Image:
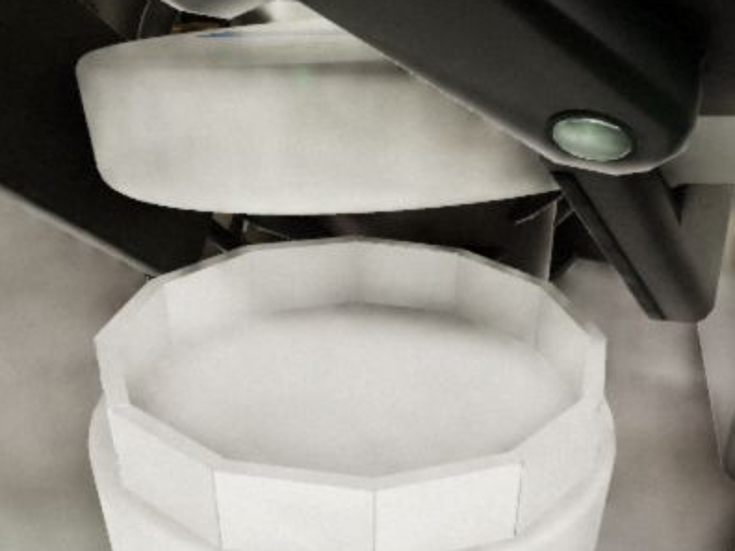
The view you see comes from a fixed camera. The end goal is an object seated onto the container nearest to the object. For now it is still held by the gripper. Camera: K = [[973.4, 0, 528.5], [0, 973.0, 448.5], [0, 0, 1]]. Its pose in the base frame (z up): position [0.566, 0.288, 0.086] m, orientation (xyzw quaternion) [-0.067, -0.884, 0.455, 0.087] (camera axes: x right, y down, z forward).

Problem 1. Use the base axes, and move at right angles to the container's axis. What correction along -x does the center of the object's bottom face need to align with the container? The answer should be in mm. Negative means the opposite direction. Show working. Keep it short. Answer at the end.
Move right ≈ -4.4 mm, along [-1.00, 0.08, 0.00]
Move farther from the camera ≈ -10.2 mm, along [-0.08, -1.00, 0.00]
x: -4.4 × -1.0 + -10.2 × -0.08 = 5.2 mm
Answer: -5.2

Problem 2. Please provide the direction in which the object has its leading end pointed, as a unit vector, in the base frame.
[-0.11, 0.16, -0.98]

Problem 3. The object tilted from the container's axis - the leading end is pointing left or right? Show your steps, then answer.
Leading end at (402, 148)
10 mm back along its center line: (392, 52)
If it were straight, that would be at (404, 55)
The difference has a component of 11.9 px left
At about 9.42 px/mm, that's 11.9 / 9.42 = 1.3 mm
Its top leans asin(1.3 / 10) = 7° that way, so its leading end points right
Answer: right

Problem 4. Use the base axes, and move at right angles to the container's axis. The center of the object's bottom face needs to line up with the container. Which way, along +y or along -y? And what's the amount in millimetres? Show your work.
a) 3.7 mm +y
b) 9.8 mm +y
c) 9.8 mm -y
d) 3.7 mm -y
Move right ≈ -4.4 mm, along [-1.00, 0.08, 0.00]
Move farther from the camera ≈ -10.2 mm, along [-0.08, -1.00, 0.00]
y: -4.4 × 0.08 + -10.2 × -1.0 = 9.8 mm
Answer: b

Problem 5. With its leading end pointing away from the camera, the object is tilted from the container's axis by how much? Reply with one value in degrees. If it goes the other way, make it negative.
-9

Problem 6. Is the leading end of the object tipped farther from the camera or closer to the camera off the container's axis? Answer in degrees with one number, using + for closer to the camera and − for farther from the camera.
9

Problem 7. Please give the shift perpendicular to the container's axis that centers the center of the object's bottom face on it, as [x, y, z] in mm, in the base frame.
[5.2, 9.8, 0.0]

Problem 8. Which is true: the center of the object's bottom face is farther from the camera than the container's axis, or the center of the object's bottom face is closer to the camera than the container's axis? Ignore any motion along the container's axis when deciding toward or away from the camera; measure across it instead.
farther

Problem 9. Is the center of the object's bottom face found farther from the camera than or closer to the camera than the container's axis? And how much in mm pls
farther, 10.2 mm

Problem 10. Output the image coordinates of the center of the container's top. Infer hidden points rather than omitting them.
(362, 336)

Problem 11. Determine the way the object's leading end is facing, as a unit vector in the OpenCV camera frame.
[0.05, 0.89, 0.46]

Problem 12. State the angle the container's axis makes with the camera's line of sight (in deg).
61°

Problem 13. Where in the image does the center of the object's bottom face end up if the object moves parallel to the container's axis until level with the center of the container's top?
(399, 297)
